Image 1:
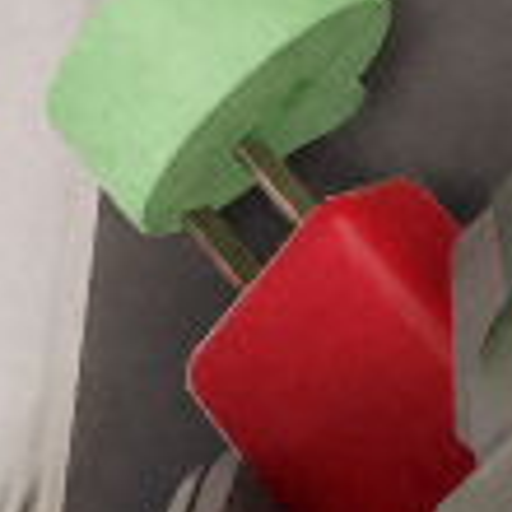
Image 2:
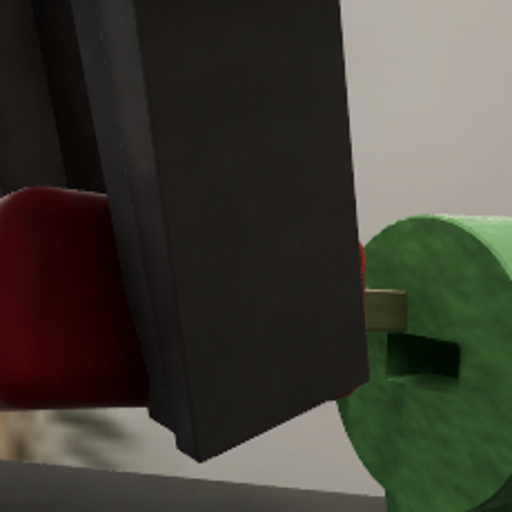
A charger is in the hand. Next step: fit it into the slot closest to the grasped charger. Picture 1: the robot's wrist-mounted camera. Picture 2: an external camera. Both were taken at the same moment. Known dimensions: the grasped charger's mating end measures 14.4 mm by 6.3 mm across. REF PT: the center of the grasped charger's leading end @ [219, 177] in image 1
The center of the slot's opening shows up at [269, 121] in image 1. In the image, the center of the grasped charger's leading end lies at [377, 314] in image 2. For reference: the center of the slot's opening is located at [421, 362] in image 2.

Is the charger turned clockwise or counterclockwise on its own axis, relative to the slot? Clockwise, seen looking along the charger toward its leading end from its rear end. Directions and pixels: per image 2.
Counterclockwise

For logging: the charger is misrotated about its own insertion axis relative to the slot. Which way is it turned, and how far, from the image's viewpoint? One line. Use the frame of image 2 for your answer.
counterclockwise 10.3 degrees

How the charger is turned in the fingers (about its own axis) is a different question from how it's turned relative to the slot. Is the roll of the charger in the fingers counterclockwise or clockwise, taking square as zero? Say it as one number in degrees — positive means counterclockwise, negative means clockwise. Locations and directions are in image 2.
15.5
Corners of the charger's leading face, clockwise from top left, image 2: [347, 297], [408, 290], [410, 332], [348, 337]
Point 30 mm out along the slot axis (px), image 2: [255, 381]

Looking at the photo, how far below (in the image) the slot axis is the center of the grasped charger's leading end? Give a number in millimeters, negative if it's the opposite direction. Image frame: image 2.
-7.8
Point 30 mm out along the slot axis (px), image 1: [429, 290]
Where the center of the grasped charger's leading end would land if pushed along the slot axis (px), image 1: [209, 167]

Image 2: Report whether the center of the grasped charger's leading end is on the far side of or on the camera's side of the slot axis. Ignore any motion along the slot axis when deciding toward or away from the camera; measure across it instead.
Far side

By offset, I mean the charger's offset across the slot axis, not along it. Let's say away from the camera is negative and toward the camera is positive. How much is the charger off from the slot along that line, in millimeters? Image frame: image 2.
-6.9 mm

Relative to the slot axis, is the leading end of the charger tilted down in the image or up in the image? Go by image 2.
Down

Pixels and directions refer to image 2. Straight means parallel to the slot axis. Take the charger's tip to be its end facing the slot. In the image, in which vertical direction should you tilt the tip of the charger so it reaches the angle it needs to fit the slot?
Up
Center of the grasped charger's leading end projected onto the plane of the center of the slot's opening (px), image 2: [386, 313]
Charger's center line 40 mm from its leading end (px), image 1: [430, 424]
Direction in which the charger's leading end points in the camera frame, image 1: [-0.62, -0.69, 0.38]
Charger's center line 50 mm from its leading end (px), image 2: [69, 304]
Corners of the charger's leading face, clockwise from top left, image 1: [235, 142], [262, 136], [204, 210], [175, 218]
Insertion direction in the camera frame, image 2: [0.73, 0.07, 0.68]
